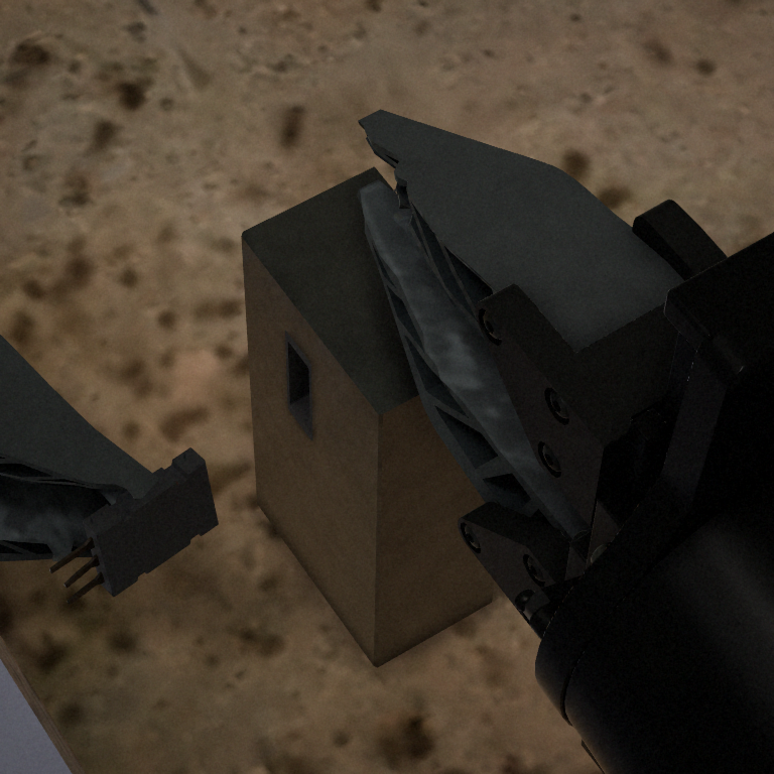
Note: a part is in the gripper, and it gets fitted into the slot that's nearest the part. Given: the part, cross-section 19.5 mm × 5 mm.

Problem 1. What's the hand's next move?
Tilt the part's tail end 6° up in the image and 4° farther from the camera, pivoting on its leading end. Twist it 9° clockwise, as seen from its tail end. Move the part 8.5 mm up in the image and 2.4 mm closer to the camera. Then push it straight in.
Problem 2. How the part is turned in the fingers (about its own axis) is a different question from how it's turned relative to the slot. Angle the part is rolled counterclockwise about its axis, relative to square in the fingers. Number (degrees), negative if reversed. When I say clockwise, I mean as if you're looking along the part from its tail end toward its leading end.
12
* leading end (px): (205, 486)
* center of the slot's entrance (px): (299, 386)
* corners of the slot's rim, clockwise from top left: (287, 340), (308, 368), (310, 431), (290, 404)
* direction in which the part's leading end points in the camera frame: [0.76, -0.53, 0.38]
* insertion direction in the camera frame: [0.84, -0.44, 0.31]
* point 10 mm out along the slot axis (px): (255, 409)
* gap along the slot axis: 25.2 mm
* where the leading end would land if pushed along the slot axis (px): (316, 427)
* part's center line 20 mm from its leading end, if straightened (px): (114, 534)
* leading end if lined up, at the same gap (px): (186, 445)
